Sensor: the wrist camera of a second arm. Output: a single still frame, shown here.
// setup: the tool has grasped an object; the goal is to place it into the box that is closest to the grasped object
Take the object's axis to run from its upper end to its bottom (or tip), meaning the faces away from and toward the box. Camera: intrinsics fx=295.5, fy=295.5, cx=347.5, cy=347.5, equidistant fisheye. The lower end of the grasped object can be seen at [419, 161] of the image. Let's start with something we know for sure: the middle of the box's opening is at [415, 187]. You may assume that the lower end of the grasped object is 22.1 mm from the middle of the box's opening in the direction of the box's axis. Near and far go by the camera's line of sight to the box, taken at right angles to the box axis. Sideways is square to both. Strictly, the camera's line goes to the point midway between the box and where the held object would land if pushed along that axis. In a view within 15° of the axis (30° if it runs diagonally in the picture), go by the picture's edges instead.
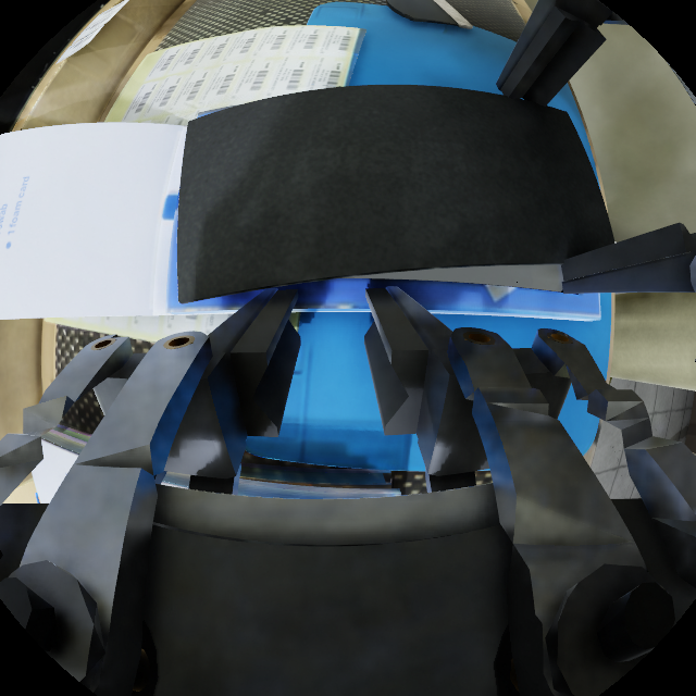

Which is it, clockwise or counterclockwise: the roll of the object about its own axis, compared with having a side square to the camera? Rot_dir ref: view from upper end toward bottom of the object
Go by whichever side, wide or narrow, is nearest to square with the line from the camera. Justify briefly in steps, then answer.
Across its bottom, its midline runs from [180, 200] to [594, 181]
Square to the camera, that would run from [210, 115] to [604, 267]
So it's rolled about 28° counterclockwise
Final answer: Counterclockwise

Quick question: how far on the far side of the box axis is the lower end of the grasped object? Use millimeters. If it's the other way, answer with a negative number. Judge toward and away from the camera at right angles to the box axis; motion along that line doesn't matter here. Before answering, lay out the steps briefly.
Bottom at [419, 161], box at [415, 187]
Gap along the axis ≈ 22.1 mm
Pushed straight in, it lands at [405, 189]
Its miss has a component of 5.8 px toward the camera
Scale that way ≈ 1.95 px/mm
Offset = 5.8 / 1.95 = 3.0 mm
Final answer: -3.0

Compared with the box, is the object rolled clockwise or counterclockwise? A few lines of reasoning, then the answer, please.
Across its bottom, its midline runs from [180, 200] to [594, 181]
Matched to the box, that would run from [183, 177] to [600, 201]
So it's rolled about 7° counterclockwise
Final answer: Counterclockwise

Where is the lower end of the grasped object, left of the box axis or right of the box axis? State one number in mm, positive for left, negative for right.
3.2

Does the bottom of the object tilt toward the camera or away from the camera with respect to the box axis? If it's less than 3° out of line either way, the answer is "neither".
neither

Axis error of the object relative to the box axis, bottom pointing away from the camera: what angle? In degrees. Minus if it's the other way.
1

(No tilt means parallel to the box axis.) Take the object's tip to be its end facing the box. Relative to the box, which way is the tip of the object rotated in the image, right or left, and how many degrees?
Right, 2 degrees

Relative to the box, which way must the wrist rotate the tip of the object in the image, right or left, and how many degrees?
Left, 2 degrees

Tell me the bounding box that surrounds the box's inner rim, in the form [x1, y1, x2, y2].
[190, 113, 582, 293]

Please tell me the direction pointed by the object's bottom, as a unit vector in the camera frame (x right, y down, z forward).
[0.01, -0.04, 1.00]

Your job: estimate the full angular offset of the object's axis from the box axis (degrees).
3°
